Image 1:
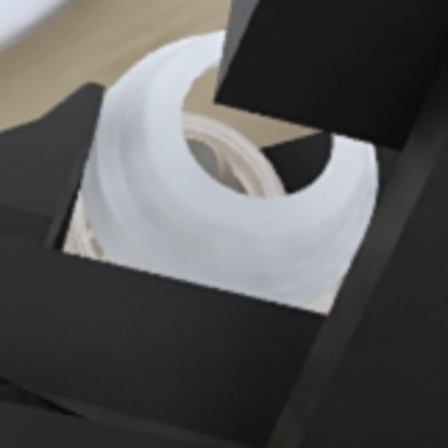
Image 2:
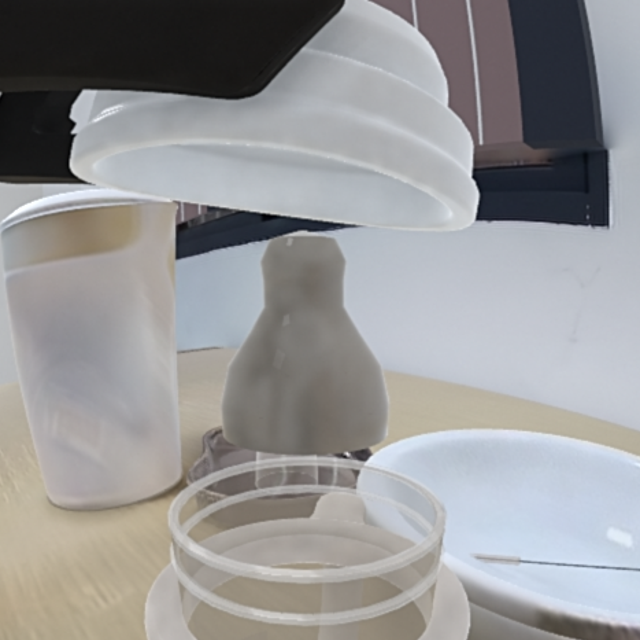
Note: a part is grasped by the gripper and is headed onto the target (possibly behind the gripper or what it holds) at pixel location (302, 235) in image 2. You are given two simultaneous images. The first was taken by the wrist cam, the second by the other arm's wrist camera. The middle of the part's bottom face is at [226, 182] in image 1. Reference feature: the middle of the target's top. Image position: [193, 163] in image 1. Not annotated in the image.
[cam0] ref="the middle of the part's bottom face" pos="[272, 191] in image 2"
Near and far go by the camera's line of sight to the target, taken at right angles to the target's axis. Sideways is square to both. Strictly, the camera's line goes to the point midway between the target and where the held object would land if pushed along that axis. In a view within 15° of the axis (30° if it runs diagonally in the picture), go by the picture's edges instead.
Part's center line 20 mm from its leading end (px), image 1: [254, 134]
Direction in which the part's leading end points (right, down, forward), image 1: [-0.22, 0.39, 0.89]
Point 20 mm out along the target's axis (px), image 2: [299, 109]
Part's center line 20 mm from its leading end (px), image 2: [294, 61]
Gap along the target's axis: 5.4 mm
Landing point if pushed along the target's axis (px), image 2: [273, 230]
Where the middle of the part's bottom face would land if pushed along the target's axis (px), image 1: [221, 189]
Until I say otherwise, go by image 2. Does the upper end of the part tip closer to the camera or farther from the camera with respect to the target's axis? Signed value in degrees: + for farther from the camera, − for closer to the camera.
-3
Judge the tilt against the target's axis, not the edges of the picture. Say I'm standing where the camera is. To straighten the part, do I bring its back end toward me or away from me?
Away
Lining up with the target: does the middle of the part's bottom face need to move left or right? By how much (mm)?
Right, 4.0 mm
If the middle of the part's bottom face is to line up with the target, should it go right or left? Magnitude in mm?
Right, 4.0 mm
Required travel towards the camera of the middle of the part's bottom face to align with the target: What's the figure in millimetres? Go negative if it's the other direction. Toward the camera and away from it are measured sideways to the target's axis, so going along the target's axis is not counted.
-5.7
